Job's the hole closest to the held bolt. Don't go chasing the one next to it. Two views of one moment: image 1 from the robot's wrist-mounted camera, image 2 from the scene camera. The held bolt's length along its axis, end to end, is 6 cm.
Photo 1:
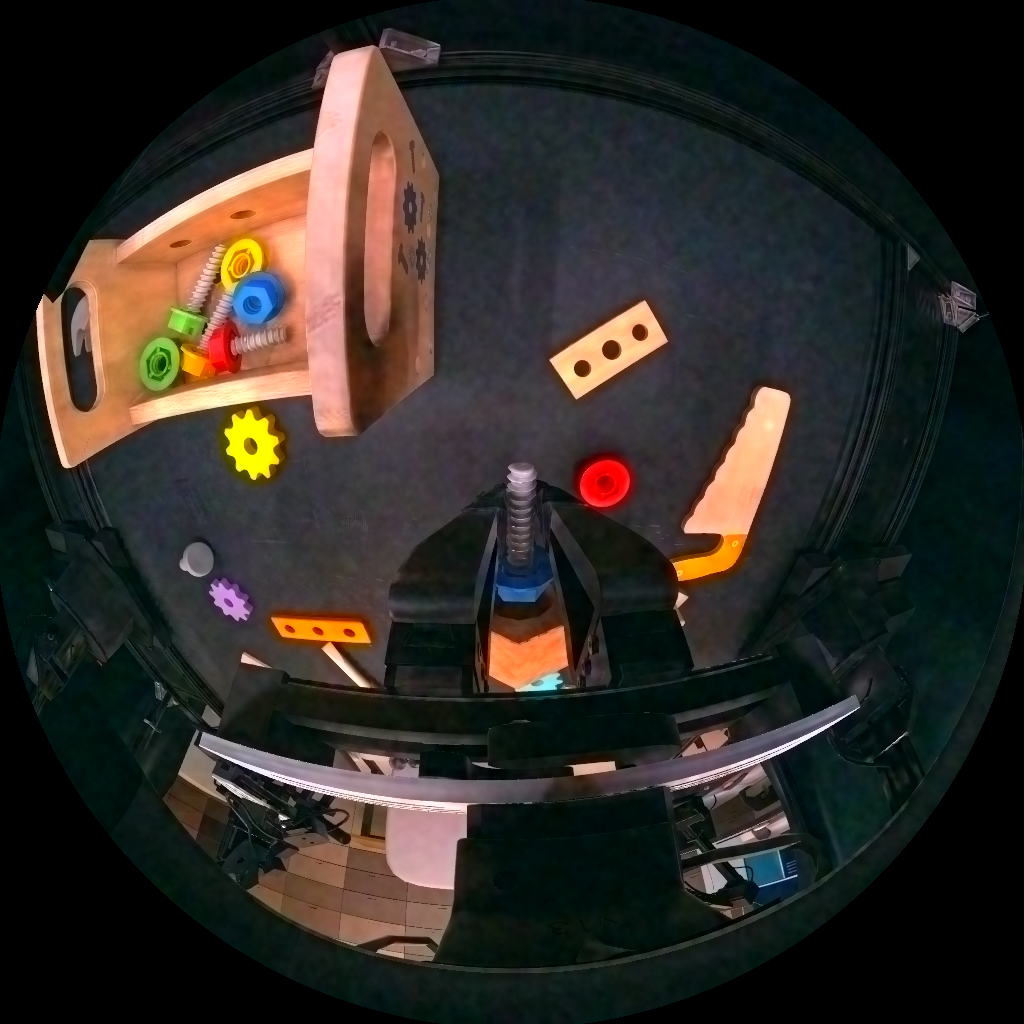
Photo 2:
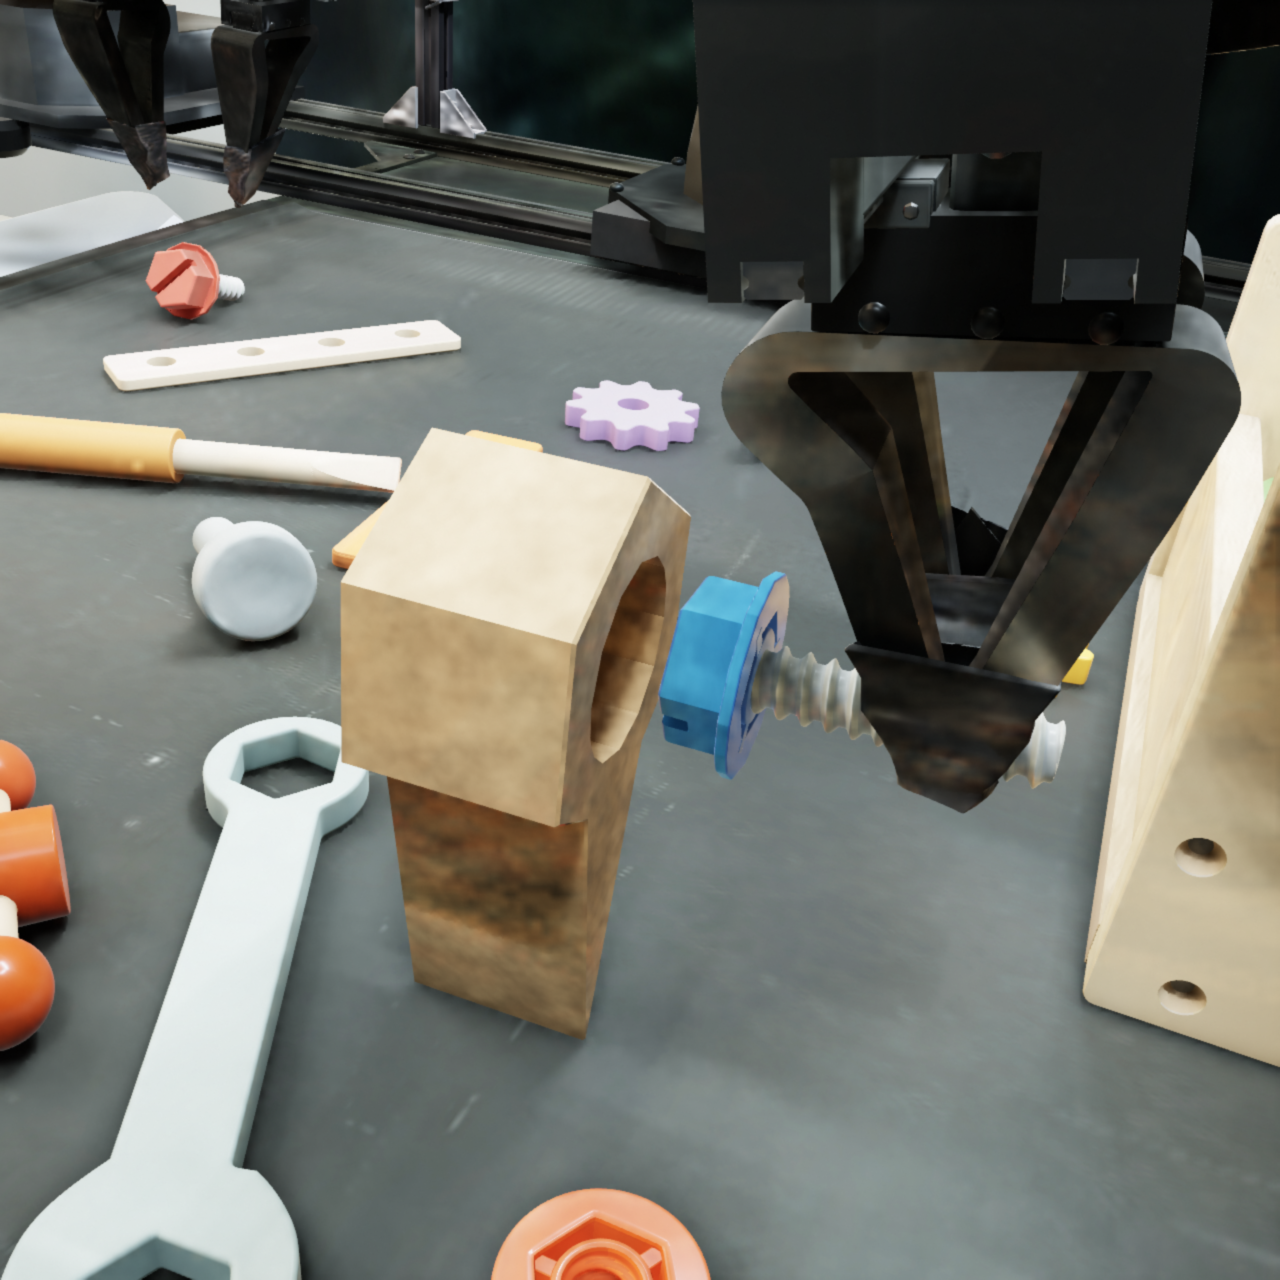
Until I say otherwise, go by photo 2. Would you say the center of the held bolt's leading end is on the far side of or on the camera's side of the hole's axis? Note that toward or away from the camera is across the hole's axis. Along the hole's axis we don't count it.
camera's side
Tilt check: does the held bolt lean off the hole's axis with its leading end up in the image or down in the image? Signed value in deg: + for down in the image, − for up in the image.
0.0
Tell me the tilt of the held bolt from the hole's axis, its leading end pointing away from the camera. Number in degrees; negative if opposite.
+0.6
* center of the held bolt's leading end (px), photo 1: x=519, y=584
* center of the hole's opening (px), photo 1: x=519, y=593
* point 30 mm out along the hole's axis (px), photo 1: x=520, y=544
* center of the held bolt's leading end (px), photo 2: x=683, y=657
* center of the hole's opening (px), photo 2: x=630, y=659
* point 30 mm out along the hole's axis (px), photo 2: x=804, y=705
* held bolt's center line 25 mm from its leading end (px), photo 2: x=832, y=696
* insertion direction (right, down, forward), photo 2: [-0.94, -0.25, 0.25]
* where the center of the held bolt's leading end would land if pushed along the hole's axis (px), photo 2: x=632, y=643
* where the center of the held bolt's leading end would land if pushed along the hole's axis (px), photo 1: x=519, y=598
